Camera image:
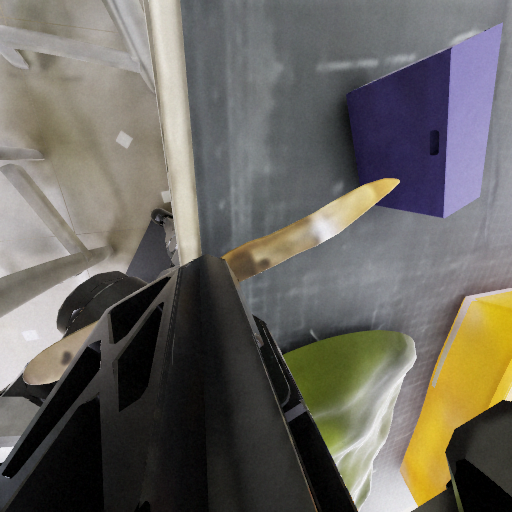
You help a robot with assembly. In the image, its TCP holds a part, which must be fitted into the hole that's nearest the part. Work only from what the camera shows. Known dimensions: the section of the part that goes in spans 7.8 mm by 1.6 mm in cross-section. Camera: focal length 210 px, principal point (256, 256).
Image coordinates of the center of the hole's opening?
(434, 143)
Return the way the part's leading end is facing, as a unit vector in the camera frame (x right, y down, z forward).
[0.88, -0.46, -0.06]
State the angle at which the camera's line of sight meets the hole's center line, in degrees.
38.1
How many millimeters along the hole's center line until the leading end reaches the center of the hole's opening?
27.8 mm
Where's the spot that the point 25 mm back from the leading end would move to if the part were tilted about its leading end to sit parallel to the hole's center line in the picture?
(344, 211)
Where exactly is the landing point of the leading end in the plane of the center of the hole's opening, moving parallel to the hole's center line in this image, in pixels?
(457, 147)
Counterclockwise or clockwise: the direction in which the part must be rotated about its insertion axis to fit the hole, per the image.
clockwise
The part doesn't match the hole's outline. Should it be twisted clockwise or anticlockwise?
clockwise
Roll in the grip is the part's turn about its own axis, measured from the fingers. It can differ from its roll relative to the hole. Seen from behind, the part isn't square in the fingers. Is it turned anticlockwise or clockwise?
anticlockwise
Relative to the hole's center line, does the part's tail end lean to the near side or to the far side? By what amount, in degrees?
10.3° to the far side
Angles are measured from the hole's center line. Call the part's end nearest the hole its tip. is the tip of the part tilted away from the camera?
no
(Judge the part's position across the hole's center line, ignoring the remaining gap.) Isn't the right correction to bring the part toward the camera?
No
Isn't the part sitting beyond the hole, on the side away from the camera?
No
